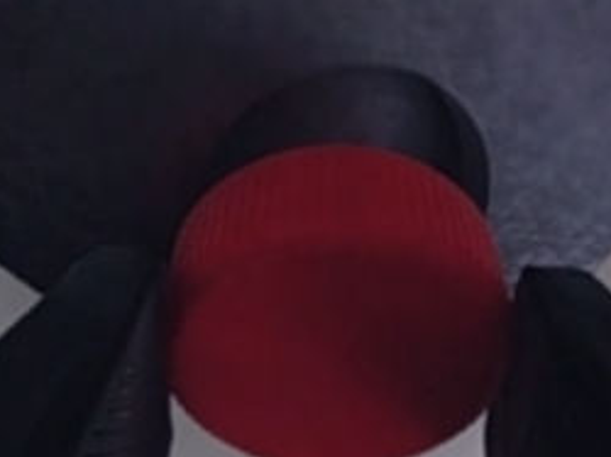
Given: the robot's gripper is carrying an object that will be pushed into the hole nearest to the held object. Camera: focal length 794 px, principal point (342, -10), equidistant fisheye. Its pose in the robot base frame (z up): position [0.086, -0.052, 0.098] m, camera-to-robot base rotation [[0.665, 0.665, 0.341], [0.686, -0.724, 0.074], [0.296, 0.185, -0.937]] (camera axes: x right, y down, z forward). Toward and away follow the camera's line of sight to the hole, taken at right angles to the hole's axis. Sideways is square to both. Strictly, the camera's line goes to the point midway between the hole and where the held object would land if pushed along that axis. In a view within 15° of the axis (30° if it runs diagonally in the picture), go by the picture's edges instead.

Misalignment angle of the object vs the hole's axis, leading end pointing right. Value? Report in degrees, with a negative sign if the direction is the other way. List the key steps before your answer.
Leading end at (335, 284)
10 mm back along its center line: (337, 359)
If it were straight, that would be at (370, 345)
The difference has a component of 35.7 px left
At about 12.11 px/mm, that's 35.7 / 12.11 = 2.9 mm
Its tail end leans asin(2.9 / 10) = 17° that way, so its leading end points right
Final answer: 17
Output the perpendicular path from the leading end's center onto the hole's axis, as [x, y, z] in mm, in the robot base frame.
[-0.5, 5.2, 0.0]
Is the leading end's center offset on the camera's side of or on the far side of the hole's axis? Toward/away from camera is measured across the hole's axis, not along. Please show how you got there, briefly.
Leading end at (335, 284), hole at (349, 213)
Gap along the axis ≈ 6.2 mm
Pushed straight in, it lands at (316, 252)
Its miss has a component of 16.9 px away from the camera
Scale that way ≈ 8.45 px/mm
Offset = 16.9 / 8.45 = 2.0 mm
Final answer: Far side
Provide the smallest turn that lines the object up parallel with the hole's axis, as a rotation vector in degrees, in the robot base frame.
[-16, 6, 0]
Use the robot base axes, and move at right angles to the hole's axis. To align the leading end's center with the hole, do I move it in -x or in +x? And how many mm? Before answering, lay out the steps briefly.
Move right ≈ 4.8 mm, along [0.29, 0.96, 0.00]
Move away from the camera ≈ -2.0 mm, along [0.96, -0.29, 0.00]
x: 4.8 × 0.29 + -2.0 × 0.96 = -0.5 mm
Final answer: 0.5 mm -x
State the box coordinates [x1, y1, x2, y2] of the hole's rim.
[192, 63, 489, 341]
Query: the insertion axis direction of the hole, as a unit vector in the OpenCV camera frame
[-0.30, -0.18, 0.94]
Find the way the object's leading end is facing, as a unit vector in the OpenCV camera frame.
[-0.02, -0.31, 0.95]
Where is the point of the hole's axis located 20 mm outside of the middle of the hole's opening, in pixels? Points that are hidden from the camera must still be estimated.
(428, 323)
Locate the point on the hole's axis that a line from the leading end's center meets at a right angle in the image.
(370, 242)
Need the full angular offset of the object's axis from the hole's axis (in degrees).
17
